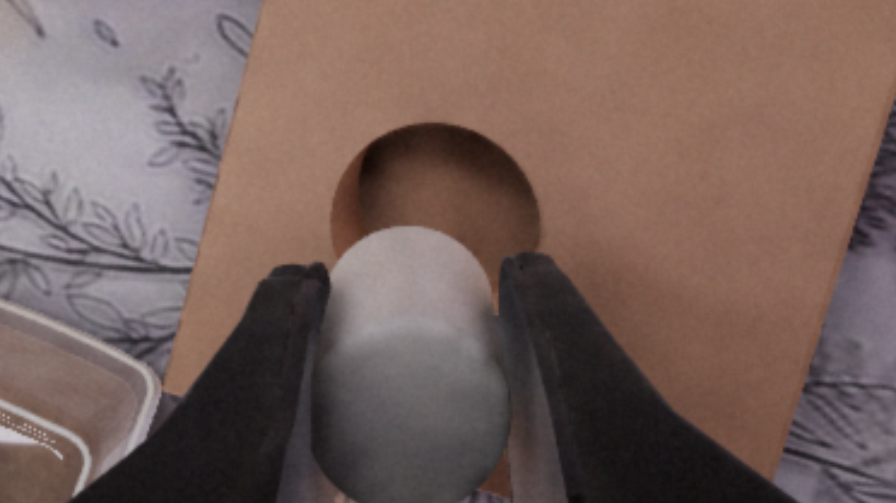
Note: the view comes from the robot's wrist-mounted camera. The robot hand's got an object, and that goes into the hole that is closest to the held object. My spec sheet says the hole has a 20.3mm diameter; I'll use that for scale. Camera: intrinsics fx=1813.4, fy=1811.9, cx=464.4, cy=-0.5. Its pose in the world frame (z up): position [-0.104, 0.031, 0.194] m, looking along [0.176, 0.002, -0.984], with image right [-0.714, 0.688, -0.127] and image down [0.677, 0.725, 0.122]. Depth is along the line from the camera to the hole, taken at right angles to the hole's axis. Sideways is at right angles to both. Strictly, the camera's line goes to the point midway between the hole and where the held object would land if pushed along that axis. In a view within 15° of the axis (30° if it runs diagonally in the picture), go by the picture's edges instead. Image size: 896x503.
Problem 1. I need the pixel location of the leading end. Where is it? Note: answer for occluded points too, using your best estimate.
(407, 309)
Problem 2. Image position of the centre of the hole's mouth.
(434, 227)
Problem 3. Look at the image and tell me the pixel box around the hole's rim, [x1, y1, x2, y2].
[330, 122, 540, 330]
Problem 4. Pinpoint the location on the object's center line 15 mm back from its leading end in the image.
(408, 361)
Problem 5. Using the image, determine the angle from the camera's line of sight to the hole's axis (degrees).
16
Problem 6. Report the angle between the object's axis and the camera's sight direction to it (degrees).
16
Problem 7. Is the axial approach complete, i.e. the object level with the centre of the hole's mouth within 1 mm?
No
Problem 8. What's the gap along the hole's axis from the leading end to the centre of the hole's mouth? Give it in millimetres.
17.2 mm
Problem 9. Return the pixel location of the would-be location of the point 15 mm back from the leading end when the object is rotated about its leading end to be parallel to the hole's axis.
(377, 364)
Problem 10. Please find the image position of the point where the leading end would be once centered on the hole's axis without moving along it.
(406, 276)
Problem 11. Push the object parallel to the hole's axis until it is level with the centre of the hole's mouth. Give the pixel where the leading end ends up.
(436, 257)
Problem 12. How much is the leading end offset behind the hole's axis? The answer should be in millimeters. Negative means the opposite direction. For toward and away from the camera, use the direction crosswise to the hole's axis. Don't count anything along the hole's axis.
2.5
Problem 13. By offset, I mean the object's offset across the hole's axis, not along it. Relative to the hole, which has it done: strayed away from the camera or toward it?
away
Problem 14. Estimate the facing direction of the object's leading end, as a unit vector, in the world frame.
[0.13, -0.09, -0.99]
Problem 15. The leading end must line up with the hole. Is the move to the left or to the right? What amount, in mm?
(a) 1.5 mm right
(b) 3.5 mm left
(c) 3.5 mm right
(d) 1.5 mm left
d
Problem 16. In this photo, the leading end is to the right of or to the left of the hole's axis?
Right
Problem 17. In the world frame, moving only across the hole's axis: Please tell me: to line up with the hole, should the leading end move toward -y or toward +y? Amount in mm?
2.2 mm -y
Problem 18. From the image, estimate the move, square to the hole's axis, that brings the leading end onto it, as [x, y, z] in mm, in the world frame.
[-2.0, -2.2, 0.0]
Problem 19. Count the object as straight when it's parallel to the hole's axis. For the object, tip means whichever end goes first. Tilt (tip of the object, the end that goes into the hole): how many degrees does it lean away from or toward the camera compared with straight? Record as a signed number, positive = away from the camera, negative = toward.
5°
